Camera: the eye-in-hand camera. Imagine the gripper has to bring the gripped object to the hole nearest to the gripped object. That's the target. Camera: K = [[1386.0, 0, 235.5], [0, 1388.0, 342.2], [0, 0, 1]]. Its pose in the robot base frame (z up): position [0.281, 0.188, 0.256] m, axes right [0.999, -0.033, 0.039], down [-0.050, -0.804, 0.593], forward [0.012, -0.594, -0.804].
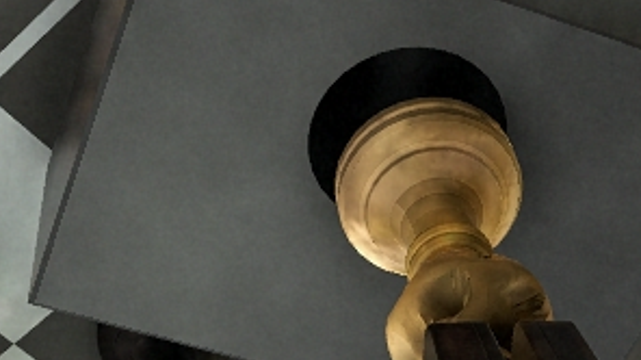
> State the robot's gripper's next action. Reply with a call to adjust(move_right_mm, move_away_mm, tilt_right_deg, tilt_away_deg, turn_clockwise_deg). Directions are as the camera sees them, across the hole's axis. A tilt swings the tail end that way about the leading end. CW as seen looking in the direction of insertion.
adjust(-0.9, -7.0, 0, 2, 0)
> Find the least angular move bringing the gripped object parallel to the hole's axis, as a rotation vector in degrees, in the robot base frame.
[2, 0, 0]
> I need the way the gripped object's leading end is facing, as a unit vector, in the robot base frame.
[0.00, -0.03, -1.00]
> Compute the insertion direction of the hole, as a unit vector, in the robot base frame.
[0.00, 0.00, -1.00]
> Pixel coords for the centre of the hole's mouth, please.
(407, 140)
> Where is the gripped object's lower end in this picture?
(424, 177)
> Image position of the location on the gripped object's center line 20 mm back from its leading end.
(444, 242)
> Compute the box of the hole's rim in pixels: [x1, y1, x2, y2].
[307, 47, 506, 225]
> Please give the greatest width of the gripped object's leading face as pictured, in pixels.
183
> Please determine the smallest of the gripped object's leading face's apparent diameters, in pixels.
157
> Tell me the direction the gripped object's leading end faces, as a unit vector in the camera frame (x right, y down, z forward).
[-0.03, -0.57, 0.82]
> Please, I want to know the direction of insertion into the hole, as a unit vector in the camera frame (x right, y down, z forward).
[-0.04, -0.59, 0.80]
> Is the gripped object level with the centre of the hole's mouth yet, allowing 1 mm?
yes
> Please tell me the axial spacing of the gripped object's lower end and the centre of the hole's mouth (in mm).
1
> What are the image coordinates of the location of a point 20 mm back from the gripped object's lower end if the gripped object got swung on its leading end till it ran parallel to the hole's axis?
(444, 246)
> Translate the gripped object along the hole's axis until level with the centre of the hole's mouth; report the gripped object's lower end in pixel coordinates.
(423, 175)
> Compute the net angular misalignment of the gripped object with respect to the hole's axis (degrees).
2
